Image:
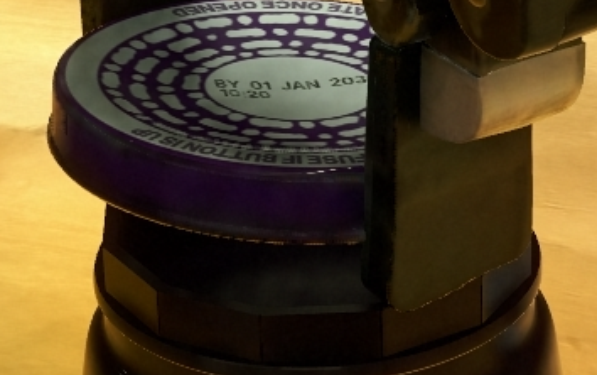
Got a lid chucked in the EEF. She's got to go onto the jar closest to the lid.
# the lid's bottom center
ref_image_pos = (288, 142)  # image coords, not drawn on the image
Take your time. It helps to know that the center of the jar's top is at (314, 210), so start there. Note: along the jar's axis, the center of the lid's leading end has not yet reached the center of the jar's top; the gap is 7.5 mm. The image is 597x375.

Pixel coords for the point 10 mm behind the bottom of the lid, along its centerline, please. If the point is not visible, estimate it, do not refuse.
(292, 74)
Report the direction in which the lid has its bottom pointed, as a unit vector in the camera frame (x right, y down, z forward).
[-0.03, 0.90, 0.43]
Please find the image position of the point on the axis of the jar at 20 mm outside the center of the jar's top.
(309, 77)
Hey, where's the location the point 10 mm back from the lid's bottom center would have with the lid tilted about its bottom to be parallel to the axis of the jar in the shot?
(285, 76)
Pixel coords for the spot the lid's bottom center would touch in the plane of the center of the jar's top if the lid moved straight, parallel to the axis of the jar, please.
(290, 190)
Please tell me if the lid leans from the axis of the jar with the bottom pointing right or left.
left
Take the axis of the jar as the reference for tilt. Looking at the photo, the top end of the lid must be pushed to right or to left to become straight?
left
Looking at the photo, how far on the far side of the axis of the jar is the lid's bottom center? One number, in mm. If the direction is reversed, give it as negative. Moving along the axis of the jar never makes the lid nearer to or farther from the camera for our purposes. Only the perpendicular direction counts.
6
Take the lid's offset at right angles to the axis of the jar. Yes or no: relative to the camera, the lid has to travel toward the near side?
Yes
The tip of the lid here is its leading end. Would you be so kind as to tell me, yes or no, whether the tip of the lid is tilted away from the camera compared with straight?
No
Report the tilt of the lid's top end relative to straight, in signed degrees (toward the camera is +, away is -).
-2°
